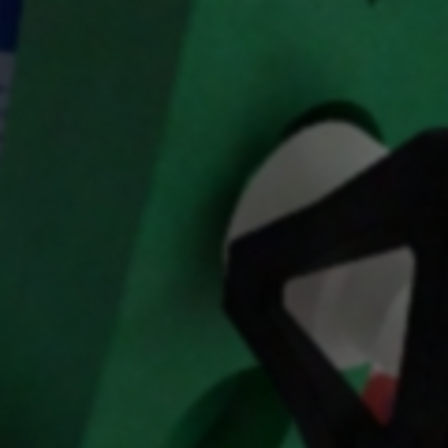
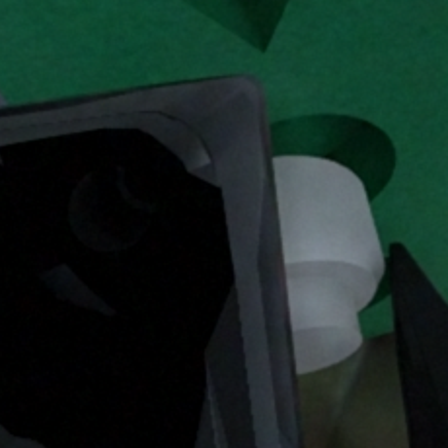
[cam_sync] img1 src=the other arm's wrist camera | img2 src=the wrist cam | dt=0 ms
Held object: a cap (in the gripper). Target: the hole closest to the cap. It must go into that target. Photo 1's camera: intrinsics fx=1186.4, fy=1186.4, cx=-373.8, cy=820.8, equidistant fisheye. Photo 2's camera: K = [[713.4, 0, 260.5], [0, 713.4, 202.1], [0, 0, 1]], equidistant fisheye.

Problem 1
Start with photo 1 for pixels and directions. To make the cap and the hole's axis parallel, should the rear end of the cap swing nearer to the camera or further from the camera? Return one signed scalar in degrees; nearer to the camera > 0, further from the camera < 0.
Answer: -1
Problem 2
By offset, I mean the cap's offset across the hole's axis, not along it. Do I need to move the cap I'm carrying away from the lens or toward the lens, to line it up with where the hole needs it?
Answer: I need to move it away from the lens.
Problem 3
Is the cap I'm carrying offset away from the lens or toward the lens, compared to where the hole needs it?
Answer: It's offset toward the lens.
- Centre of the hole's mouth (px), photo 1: [311, 202]
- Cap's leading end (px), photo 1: [304, 224]
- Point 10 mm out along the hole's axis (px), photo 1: [345, 227]
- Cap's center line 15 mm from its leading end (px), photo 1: [356, 264]
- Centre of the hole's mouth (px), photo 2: [301, 181]
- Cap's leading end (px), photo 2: [270, 218]
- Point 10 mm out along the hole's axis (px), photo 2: [311, 217]
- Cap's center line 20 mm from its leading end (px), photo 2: [287, 296]
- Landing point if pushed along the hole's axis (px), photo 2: [264, 193]
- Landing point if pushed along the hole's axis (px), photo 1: [281, 208]
